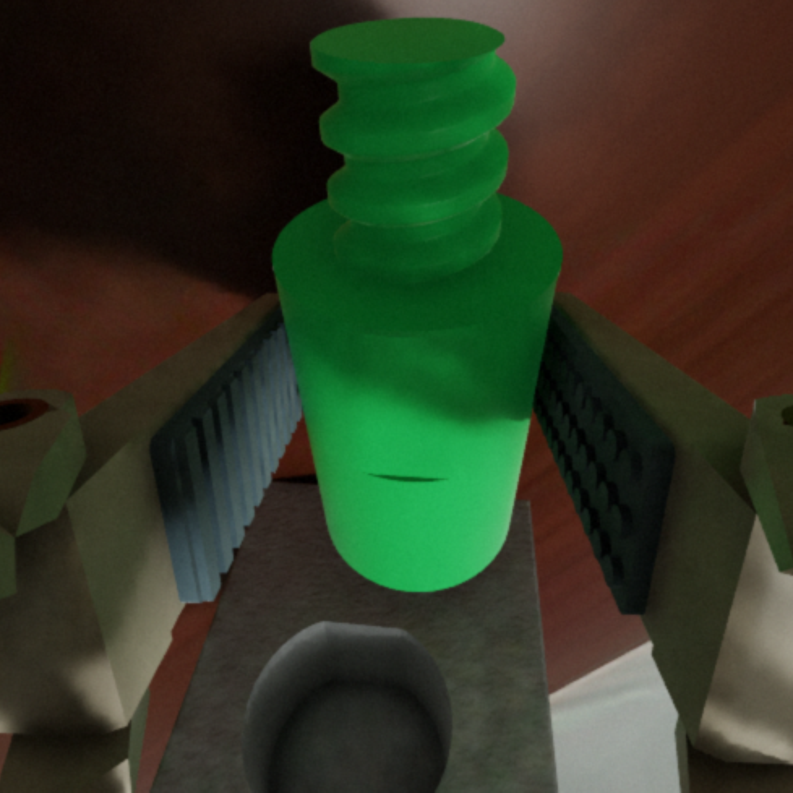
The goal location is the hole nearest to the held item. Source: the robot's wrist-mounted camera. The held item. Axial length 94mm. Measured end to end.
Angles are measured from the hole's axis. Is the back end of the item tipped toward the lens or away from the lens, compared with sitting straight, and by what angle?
Toward the lens, 3°

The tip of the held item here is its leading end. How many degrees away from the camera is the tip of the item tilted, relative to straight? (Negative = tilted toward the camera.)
3°
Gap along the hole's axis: 35 mm
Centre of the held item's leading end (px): x=417, y=503
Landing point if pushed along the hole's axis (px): x=416, y=583
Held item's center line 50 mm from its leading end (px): x=416, y=332
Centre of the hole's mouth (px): x=347, y=716
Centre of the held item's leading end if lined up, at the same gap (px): x=334, y=646

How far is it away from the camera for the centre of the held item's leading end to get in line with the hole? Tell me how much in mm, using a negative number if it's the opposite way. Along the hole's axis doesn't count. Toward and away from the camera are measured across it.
-31

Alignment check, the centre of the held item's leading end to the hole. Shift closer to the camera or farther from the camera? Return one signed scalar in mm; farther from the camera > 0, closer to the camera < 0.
-31

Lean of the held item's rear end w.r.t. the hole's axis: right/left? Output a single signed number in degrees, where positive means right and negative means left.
-1

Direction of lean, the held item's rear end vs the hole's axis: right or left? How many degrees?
Left, 1°
